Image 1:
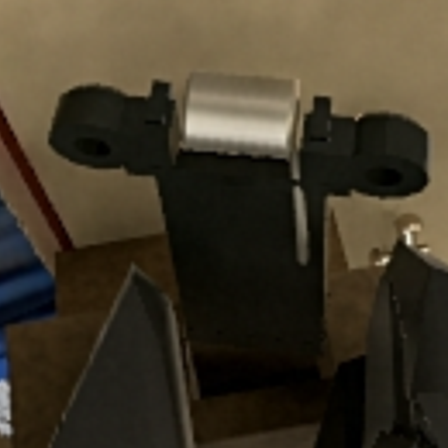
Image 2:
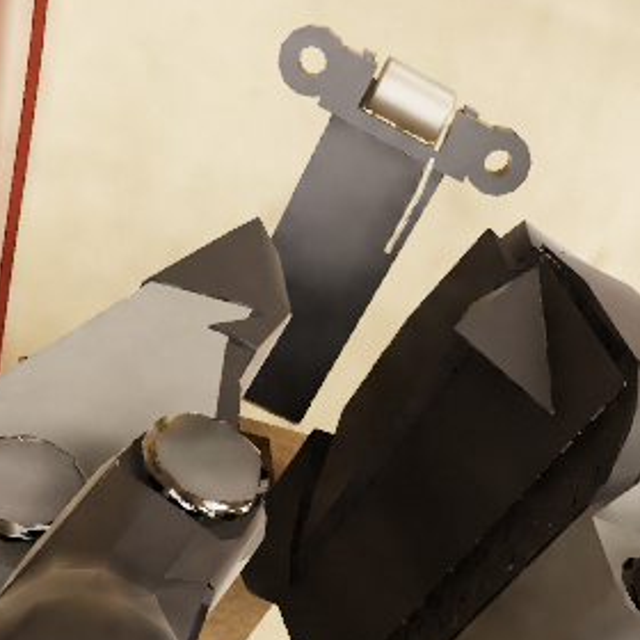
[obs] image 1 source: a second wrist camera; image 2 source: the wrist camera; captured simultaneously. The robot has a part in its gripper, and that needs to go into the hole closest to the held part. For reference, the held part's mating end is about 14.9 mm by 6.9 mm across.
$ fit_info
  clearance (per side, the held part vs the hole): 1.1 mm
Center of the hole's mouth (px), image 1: (258,349)
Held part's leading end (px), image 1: (259,324)
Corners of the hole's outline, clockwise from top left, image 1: (183,324), (322,301), (336,375), (192,400)
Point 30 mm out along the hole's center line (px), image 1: (252,264)
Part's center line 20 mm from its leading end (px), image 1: (253,246)
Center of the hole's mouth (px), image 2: (219,445)
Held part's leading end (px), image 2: (250,397)
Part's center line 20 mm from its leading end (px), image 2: (313,280)
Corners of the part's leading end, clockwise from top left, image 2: (207,363), (300,407), (295,432), (197,386)
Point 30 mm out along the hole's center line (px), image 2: (312,287)
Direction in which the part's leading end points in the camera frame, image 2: [-0.45, 0.78, 0.43]
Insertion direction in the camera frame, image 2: [-0.46, 0.73, 0.50]
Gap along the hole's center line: 10 mm
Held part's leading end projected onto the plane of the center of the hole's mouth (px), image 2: (221,446)
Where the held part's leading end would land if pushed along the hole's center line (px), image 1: (261,349)

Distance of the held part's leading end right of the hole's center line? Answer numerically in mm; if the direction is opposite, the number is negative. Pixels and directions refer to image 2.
0

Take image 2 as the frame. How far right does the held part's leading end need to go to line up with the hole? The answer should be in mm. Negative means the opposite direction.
0

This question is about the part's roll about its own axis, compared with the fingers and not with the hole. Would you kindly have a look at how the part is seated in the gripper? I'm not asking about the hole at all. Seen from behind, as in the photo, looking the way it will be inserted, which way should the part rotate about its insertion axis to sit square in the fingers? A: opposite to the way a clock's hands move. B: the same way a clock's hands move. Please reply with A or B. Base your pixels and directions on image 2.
A

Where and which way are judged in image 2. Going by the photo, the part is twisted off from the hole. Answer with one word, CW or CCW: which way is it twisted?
CW

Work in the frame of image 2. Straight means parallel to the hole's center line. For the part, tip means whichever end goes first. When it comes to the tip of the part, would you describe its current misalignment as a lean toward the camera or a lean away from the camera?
Toward
